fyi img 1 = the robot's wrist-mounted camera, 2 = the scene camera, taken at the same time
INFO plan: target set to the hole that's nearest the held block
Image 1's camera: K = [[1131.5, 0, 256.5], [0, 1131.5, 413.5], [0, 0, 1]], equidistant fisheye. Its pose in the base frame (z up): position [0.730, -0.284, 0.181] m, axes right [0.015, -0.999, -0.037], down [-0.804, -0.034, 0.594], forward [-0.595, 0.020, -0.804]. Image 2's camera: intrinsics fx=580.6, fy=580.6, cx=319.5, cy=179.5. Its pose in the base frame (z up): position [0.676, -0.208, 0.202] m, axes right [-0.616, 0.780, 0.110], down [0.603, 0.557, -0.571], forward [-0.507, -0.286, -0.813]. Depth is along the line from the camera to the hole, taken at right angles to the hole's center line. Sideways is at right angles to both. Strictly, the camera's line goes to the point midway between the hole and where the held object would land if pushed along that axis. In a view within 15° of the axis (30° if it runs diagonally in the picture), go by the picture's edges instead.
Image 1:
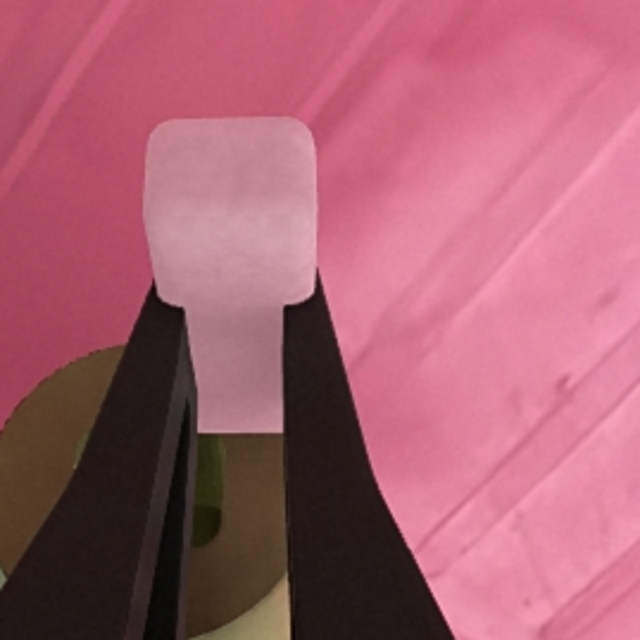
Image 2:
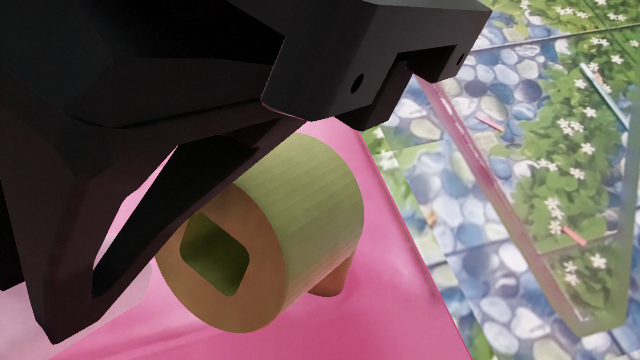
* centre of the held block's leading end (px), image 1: [246, 392]
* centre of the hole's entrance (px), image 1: [147, 484]
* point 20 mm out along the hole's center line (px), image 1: [133, 421]
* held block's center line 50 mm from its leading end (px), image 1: [228, 159]
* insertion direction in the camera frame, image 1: [0.00, 0.46, 0.89]
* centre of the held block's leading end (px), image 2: [131, 265]
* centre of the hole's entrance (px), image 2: [213, 254]
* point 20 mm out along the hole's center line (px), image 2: [160, 286]
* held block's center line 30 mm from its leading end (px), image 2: [31, 318]
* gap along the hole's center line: 14.8 mm
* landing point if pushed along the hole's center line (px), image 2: [170, 244]
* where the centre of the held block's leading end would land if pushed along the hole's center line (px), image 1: [247, 440]
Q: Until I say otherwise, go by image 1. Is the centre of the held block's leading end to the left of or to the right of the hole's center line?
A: right
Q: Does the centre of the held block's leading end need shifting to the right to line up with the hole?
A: no
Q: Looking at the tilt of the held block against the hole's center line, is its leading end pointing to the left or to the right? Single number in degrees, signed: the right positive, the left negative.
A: 1
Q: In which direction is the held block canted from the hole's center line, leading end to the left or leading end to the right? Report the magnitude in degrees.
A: right, 1°
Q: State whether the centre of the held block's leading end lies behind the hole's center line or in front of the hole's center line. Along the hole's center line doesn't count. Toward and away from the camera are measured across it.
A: behind
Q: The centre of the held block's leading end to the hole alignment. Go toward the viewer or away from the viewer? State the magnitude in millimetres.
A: toward, 5.1 mm
